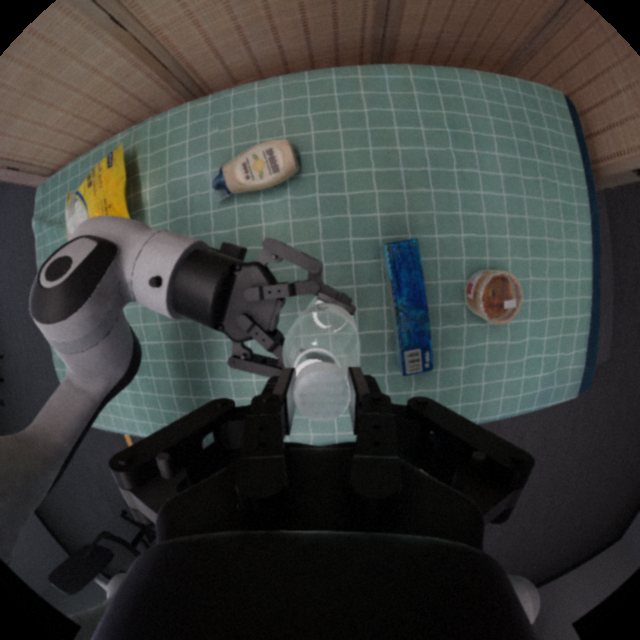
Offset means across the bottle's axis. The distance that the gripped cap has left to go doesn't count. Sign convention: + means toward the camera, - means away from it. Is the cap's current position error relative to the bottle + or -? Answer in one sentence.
The error is +.
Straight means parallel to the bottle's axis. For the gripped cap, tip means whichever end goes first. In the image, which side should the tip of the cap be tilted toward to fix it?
Right
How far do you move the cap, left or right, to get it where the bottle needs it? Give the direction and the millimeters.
5 mm left
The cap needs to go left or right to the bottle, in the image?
Left
